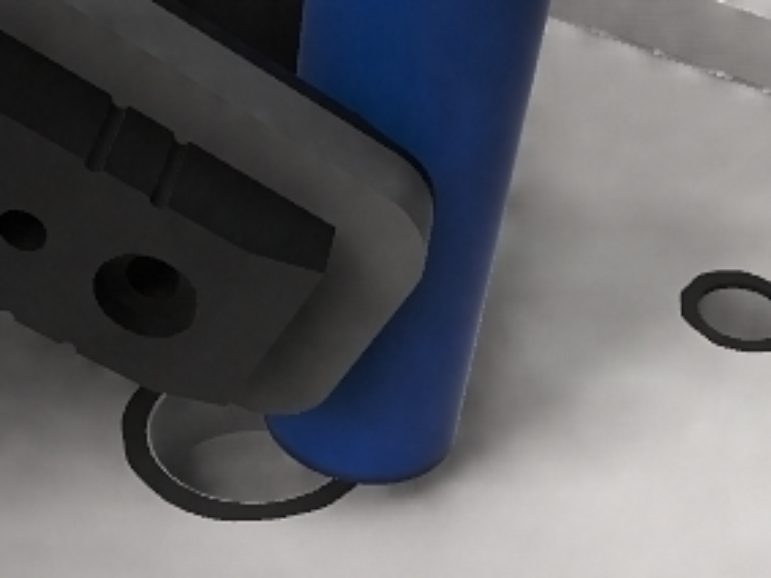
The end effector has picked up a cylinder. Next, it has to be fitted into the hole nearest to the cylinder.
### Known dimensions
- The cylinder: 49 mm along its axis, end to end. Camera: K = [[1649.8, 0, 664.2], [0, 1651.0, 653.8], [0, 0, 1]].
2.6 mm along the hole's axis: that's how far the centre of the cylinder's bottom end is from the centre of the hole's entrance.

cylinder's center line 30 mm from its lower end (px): (410, 108)
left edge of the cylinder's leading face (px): (262, 412)
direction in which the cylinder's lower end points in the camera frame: [-0.25, 0.63, 0.73]
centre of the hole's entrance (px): (253, 429)
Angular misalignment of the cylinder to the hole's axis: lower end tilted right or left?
left
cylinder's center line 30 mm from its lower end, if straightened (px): (368, 103)
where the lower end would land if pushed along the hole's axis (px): (359, 443)
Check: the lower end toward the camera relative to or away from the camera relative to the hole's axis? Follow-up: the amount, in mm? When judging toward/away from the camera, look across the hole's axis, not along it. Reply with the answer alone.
toward, 1.5 mm
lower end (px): (360, 421)
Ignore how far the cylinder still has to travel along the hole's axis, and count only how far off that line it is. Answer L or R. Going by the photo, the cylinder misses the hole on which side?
R
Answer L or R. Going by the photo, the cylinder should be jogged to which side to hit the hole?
L
